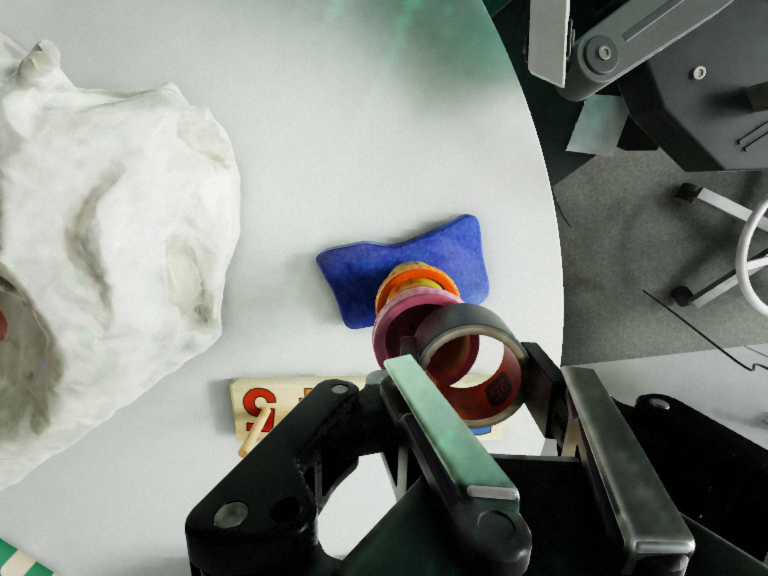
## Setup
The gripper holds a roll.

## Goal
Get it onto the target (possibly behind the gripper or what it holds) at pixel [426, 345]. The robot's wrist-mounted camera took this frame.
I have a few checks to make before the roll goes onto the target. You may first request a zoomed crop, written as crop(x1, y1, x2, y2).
crop(280, 210, 580, 510)
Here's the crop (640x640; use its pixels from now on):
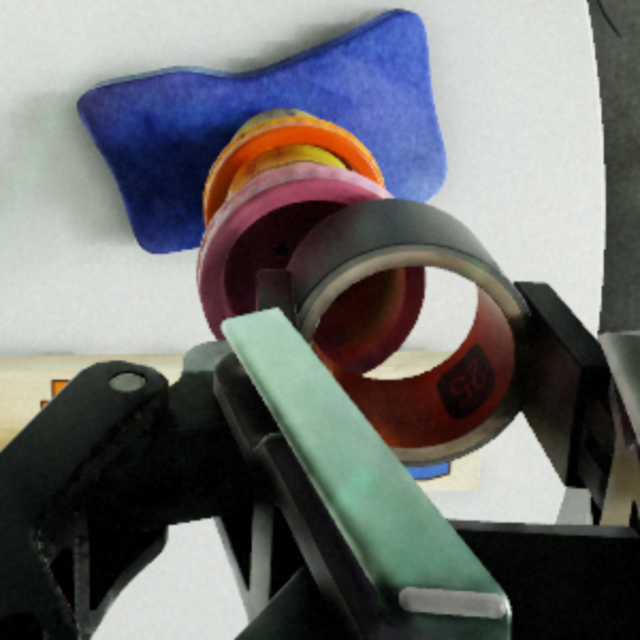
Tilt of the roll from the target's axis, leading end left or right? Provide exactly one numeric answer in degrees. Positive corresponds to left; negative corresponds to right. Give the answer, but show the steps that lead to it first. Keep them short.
Leading end at (388, 300)
20 mm back along its center line: (406, 344)
If it were straight, that would be at (408, 345)
The difference has a component of 2.0 px left
At about 5.3 px/mm, that's 2.0 / 5.3 = 0.4 mm
Its back end leans asin(0.4 / 20) = 1° that way, so its leading end points right
=> -1
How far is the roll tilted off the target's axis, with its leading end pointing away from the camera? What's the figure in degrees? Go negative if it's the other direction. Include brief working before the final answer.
Leading end at (388, 300)
20 mm back along its center line: (406, 344)
If it were straight, that would be at (408, 345)
The difference has a component of 1.3 px toward the camera
At about 4.7 px/mm, that's 1.3 / 4.7 = 0.3 mm
Its back end leans asin(0.3 / 20) = 1° that way, so its leading end points away from the camera
=> 1
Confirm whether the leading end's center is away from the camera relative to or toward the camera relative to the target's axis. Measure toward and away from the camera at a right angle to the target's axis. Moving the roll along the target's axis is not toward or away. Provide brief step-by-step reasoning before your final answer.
Leading end at (388, 300), target at (312, 288)
Gap along the axis ≈ 2.7 mm
Pushed straight on, it lands at (386, 294)
Its miss has a component of 28.2 px away from the camera
Scale that way ≈ 4.22 px/mm
Offset = 28.2 / 4.22 = 6.7 mm
=> Away
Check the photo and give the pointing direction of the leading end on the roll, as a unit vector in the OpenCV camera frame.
[0.03, -0.26, 0.96]
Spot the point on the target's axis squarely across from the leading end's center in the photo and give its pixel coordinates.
(313, 293)
